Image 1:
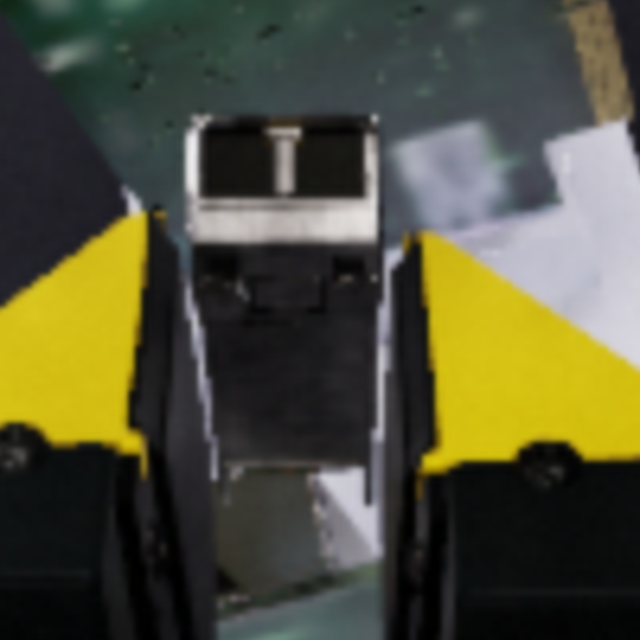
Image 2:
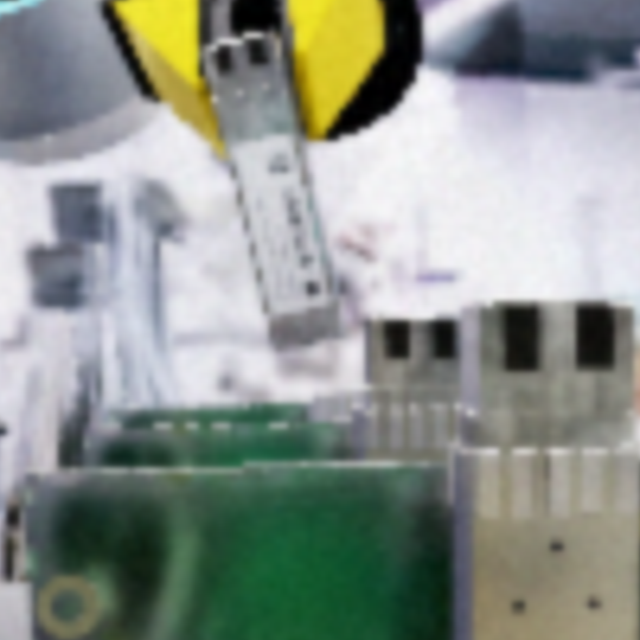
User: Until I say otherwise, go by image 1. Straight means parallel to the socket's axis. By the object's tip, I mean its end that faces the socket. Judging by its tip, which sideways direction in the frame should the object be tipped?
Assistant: Right
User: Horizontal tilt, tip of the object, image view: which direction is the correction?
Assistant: Right
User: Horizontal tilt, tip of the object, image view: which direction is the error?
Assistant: Left
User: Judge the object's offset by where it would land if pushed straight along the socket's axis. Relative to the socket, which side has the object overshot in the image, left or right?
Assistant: Right
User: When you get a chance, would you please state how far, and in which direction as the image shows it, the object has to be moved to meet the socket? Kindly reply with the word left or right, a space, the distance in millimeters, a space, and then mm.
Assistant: left 7.3 mm
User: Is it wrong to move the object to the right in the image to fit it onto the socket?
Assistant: Yes
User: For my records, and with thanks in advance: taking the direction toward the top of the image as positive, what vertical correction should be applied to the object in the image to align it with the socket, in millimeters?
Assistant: -3.3 mm
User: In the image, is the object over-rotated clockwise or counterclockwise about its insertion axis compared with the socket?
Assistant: clockwise
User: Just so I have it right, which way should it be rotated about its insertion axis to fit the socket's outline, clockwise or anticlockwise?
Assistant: Anticlockwise
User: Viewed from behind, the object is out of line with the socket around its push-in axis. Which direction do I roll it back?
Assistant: Counterclockwise
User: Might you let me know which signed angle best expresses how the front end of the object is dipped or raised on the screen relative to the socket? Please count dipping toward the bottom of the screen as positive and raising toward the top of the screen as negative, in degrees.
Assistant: +5°
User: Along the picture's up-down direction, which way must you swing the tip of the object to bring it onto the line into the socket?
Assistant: Upward
